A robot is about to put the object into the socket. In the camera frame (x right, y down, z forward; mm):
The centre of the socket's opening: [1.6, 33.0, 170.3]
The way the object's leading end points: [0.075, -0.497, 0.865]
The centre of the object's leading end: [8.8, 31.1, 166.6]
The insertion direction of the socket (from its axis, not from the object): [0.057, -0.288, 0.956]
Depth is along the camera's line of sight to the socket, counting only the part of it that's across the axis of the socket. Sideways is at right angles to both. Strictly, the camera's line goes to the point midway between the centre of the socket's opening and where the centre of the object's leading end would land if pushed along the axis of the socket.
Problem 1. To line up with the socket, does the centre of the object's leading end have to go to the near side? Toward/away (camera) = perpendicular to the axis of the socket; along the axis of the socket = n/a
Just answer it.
No
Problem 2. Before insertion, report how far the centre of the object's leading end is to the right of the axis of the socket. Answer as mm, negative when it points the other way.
+7.3
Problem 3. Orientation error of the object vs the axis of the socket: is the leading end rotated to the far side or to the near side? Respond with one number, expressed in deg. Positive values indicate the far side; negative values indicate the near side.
-13
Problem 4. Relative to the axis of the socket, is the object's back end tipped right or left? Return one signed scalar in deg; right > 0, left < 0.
-1
